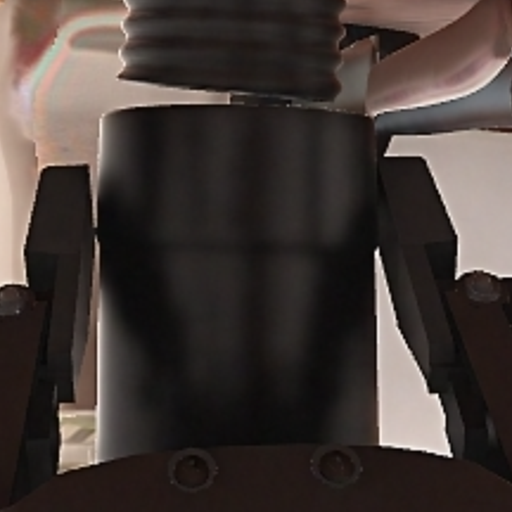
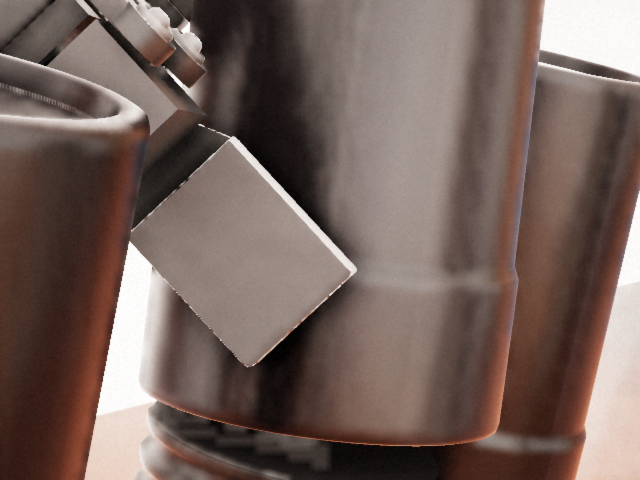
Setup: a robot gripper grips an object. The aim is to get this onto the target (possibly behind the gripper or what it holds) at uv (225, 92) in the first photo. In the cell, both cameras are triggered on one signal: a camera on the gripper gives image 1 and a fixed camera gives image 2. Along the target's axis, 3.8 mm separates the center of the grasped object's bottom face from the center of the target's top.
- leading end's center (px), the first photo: (236, 117)
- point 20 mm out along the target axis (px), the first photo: (215, 224)
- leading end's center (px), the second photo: (318, 405)
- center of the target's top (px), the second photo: (294, 436)
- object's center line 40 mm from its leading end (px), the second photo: (360, 72)
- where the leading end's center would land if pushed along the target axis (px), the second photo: (311, 435)
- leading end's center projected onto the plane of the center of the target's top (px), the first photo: (238, 93)
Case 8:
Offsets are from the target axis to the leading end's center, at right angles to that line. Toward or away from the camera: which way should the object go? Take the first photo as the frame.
Toward the camera
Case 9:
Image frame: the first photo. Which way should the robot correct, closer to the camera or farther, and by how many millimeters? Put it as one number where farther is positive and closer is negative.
-1.8 mm
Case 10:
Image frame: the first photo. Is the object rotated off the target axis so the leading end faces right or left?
left
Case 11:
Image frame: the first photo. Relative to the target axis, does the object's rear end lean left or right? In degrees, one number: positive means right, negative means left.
4.4
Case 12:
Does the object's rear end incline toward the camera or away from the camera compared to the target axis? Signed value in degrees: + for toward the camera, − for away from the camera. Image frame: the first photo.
5.9
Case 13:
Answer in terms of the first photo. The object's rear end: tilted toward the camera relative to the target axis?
yes
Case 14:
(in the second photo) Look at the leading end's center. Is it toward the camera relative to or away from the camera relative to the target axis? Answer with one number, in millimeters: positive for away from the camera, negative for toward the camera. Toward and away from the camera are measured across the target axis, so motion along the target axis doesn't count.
1.9
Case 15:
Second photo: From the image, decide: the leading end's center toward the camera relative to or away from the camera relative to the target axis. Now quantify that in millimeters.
away, 1.9 mm
